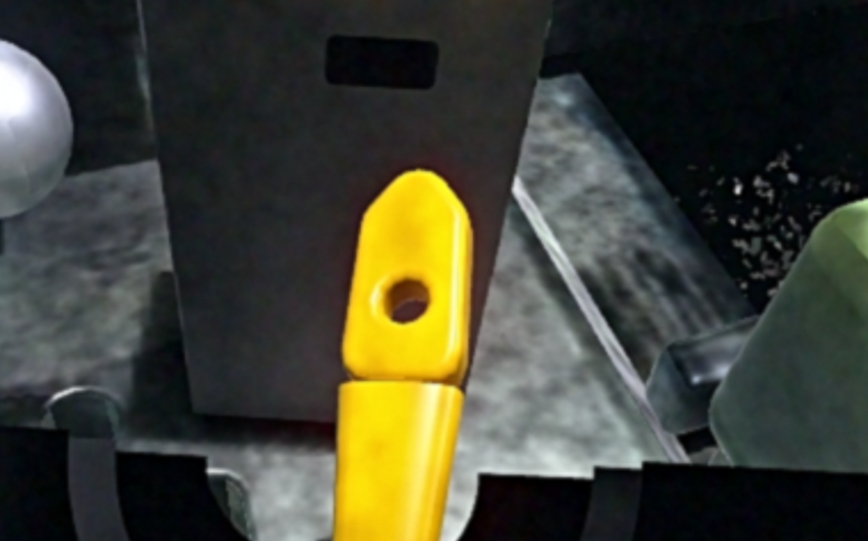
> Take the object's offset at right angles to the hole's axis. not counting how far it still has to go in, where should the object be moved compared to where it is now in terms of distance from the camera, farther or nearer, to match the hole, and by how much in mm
nearer, 3.6 mm

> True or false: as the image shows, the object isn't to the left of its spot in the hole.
True

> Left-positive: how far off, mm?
-5.5 mm

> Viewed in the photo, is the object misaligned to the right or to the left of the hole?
Right

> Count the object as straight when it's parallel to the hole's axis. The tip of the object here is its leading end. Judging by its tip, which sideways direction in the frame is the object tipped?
Right

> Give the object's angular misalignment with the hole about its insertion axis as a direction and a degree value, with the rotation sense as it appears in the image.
anticlockwise 15 deg

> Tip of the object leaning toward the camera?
Yes

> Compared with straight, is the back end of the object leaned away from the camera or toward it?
Away from the camera
